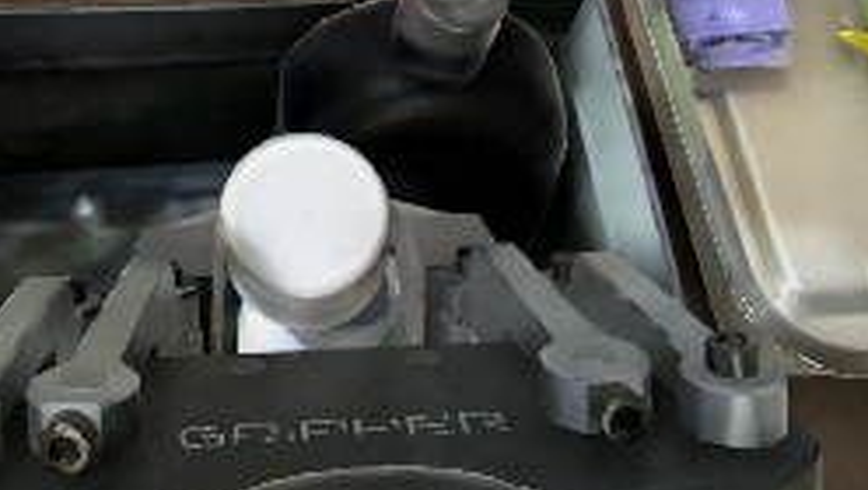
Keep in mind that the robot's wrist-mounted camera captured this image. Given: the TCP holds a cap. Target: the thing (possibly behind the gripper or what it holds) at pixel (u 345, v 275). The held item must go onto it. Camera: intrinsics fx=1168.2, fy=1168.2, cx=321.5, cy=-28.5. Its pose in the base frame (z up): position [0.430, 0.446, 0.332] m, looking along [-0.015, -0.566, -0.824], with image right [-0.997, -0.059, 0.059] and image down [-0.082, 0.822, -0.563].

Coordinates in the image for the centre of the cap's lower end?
(305, 248)
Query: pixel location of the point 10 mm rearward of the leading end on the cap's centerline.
(306, 230)
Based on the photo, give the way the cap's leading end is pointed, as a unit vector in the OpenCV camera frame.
[-0.04, 0.54, 0.84]
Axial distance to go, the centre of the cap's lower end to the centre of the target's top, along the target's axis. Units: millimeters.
17.1 mm
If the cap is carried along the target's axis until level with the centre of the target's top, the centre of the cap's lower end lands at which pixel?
(301, 278)
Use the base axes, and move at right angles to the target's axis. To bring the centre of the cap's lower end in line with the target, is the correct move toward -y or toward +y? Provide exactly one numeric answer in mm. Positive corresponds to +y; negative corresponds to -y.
-1.4
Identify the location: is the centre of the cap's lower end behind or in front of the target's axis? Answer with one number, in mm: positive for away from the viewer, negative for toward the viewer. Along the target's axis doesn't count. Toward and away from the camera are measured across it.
-2.4
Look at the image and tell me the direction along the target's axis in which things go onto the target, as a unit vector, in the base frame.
[0.00, 0.00, -1.00]
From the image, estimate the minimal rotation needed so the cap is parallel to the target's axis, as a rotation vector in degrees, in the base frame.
[2, -1, 0]
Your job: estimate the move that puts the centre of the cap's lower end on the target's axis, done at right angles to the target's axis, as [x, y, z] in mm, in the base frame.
[-9.1, -1.4, 0.0]
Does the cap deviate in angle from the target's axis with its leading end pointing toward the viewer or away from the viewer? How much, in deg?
2° away
